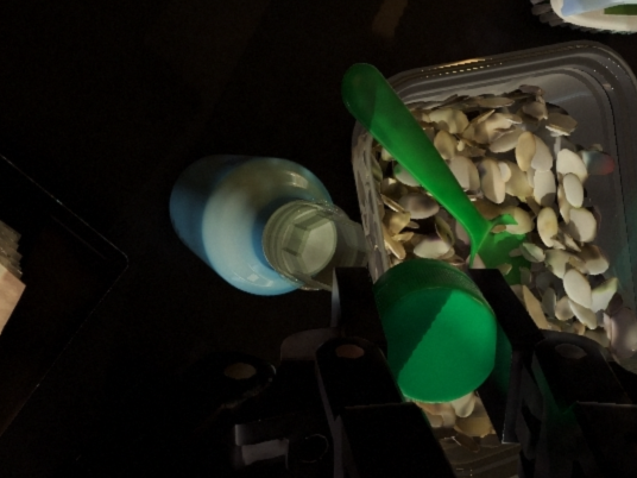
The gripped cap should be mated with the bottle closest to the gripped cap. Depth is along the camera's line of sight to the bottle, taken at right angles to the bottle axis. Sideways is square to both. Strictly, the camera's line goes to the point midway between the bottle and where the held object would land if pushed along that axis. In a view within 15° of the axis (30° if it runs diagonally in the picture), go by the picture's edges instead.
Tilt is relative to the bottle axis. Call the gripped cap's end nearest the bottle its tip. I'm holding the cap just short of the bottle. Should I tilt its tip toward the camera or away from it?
Toward the camera.
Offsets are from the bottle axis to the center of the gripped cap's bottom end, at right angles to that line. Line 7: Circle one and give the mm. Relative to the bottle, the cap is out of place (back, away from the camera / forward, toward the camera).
Back, away from the camera, 9 mm
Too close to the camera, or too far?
Too far.
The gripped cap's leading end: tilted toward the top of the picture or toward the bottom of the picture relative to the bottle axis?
Up
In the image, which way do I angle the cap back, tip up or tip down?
Tip down
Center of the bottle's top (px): (334, 253)
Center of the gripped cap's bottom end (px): (421, 313)
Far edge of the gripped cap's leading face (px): (470, 337)
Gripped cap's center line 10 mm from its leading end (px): (429, 330)
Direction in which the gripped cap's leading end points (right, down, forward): [-0.04, -0.24, 0.97]
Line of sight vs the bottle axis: 20.9°
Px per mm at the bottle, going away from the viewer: 3.6
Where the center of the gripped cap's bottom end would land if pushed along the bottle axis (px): (357, 282)
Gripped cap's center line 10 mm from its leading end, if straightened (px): (442, 323)
